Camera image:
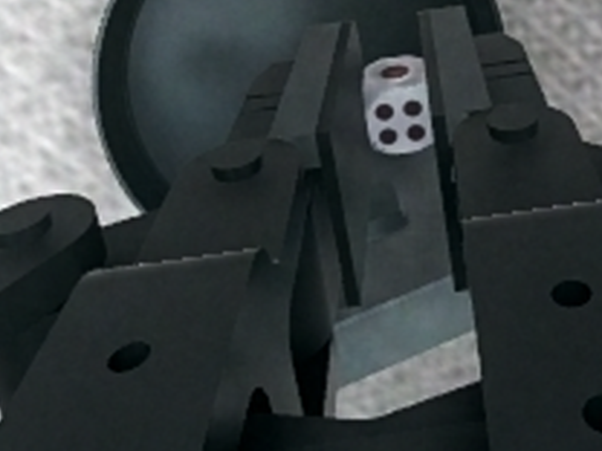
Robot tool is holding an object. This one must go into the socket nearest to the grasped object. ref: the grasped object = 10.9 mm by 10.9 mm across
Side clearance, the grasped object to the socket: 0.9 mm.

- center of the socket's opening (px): (361, 215)
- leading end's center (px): (404, 134)
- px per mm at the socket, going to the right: 6.6
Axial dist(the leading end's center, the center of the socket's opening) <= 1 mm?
no
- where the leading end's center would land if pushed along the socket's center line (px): (419, 184)
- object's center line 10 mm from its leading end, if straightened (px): (387, 80)
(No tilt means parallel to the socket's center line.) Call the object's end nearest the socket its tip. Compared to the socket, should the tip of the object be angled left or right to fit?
Right.
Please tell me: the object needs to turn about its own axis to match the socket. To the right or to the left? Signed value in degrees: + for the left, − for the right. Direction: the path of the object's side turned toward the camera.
-13
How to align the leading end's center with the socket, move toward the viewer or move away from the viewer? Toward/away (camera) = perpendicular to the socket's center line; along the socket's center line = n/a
toward
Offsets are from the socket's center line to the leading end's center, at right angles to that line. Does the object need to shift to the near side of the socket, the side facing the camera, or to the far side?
near
